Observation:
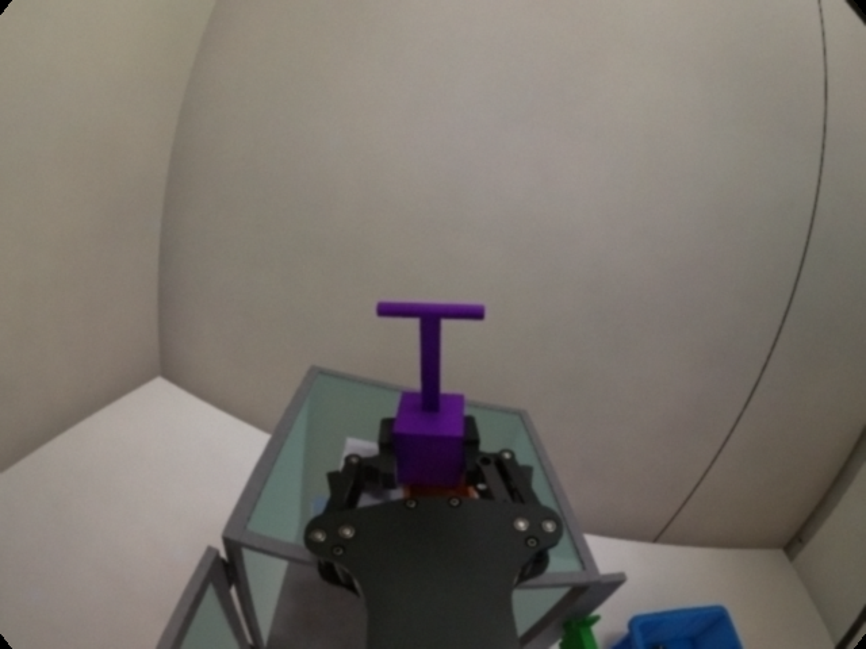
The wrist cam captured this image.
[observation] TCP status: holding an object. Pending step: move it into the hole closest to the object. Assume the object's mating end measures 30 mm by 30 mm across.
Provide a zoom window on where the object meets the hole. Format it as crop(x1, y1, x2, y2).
crop(300, 220, 660, 580)
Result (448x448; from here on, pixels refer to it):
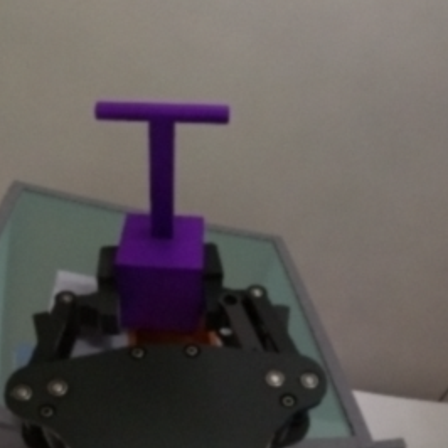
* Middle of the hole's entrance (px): (172, 328)
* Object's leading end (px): (162, 302)
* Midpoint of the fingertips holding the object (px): (158, 266)
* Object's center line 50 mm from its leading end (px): (161, 202)
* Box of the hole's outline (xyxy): [135, 298, 214, 360]
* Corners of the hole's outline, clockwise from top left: (135, 298), (204, 308), (214, 360), (136, 350)
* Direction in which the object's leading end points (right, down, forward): [0.00, 0.90, 0.43]
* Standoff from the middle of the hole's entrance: 6.8 mm
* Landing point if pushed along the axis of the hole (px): (158, 314)
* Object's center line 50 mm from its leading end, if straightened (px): (197, 198)
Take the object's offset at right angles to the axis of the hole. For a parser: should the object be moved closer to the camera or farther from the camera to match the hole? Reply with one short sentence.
It should be moved closer to the camera.
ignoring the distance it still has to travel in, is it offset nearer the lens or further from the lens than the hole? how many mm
further from the lens, 5.4 mm
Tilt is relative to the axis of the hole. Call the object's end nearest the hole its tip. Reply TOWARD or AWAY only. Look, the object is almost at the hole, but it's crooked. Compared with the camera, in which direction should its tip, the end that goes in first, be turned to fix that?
TOWARD
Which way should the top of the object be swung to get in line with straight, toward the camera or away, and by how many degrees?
Away from the camera, 10°
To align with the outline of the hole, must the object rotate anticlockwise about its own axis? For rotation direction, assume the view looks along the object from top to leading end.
Yes
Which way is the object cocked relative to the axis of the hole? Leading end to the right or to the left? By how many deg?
Right, 13°
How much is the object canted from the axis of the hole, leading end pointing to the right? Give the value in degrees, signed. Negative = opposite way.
13
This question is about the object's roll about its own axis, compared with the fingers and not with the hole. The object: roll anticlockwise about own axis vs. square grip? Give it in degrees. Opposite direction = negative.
-8
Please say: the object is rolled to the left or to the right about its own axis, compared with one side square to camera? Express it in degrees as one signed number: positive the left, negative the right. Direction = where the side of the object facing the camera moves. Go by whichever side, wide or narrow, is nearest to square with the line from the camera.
5
